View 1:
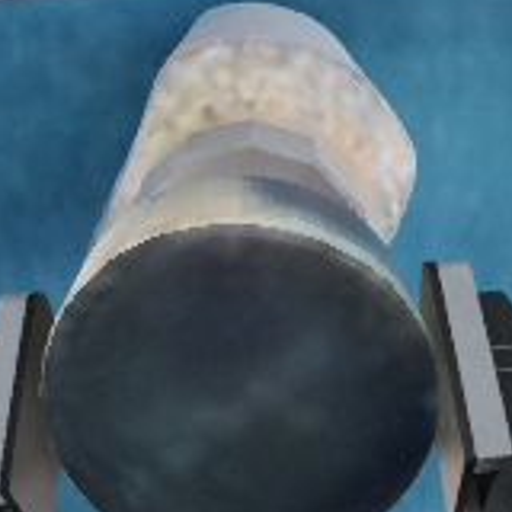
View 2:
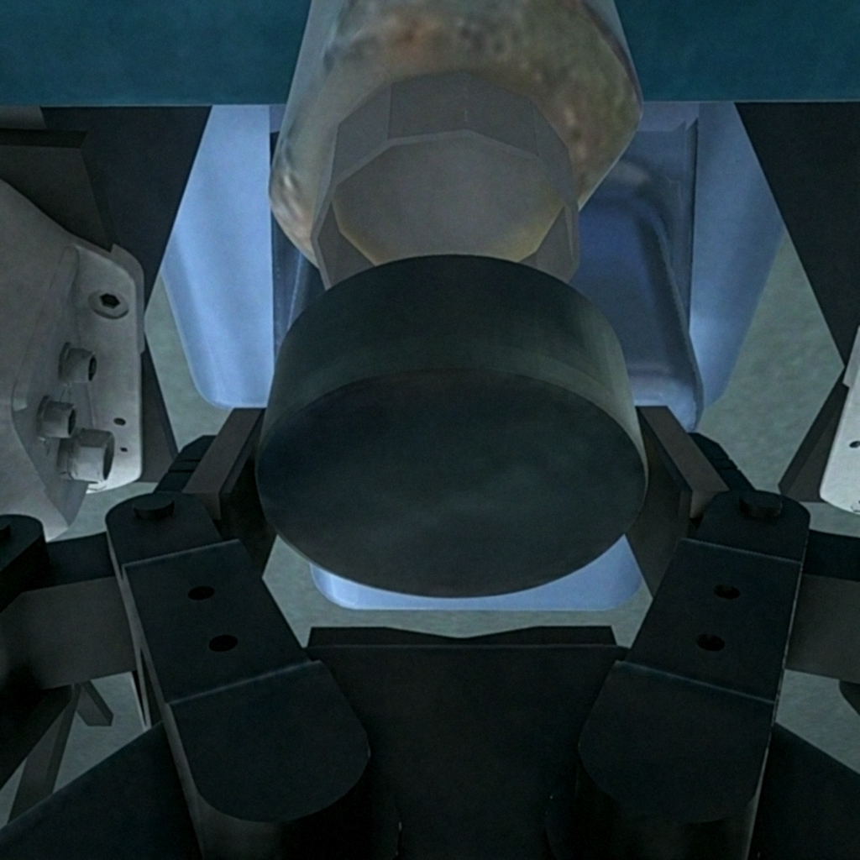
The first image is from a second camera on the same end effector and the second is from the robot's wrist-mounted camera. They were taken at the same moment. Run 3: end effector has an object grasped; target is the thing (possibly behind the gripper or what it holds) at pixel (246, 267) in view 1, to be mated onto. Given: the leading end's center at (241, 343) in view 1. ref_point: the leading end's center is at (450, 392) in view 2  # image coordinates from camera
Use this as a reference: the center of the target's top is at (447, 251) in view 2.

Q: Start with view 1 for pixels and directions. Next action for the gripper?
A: It's lined up and straight, so slide it straight on.
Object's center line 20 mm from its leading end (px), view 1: (239, 399)
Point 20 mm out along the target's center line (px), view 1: (245, 304)
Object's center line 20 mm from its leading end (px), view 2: (451, 482)
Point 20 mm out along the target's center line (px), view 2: (447, 318)
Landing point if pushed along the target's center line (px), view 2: (448, 254)
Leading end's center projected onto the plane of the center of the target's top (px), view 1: (244, 264)
